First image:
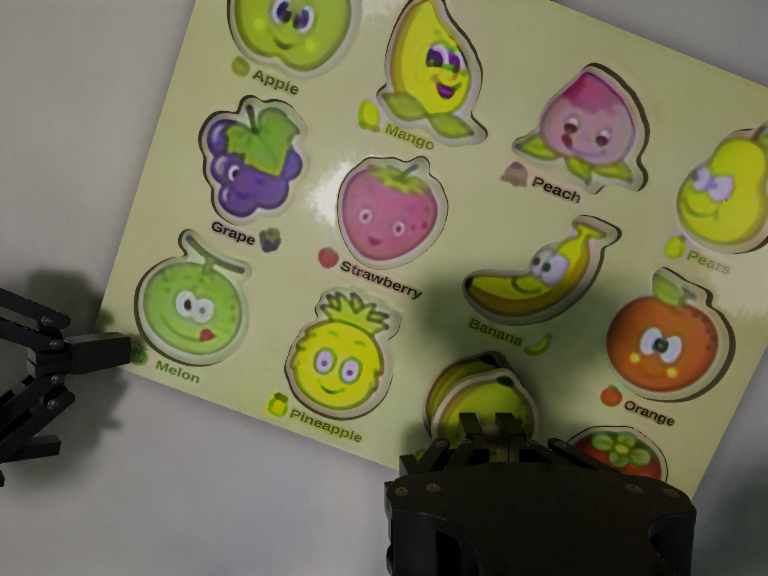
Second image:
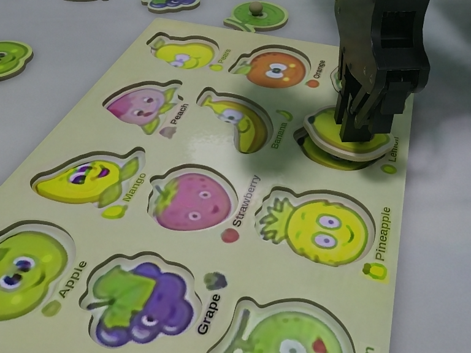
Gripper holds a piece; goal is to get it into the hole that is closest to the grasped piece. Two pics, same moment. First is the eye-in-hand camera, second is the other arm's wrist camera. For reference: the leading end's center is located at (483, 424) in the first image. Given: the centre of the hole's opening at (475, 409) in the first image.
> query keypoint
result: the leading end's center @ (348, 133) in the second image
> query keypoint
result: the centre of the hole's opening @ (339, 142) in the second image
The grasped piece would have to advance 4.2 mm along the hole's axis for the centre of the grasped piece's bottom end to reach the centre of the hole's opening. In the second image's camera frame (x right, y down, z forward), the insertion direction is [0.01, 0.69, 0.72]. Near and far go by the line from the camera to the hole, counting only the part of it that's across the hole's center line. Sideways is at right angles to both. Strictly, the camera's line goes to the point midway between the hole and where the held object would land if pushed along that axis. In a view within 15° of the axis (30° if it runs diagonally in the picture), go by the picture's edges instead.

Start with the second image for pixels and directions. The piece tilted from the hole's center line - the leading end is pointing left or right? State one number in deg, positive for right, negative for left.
-5

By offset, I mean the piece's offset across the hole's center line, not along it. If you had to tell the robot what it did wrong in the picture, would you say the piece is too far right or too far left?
I'd say it's too far right.

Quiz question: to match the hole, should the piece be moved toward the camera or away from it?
Toward it
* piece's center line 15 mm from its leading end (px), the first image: (491, 441)
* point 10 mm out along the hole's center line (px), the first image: (480, 418)
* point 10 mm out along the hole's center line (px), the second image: (341, 130)
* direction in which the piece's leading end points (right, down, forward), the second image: [-0.08, 0.68, 0.73]
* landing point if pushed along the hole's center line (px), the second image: (346, 138)
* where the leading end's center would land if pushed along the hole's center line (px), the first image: (481, 420)
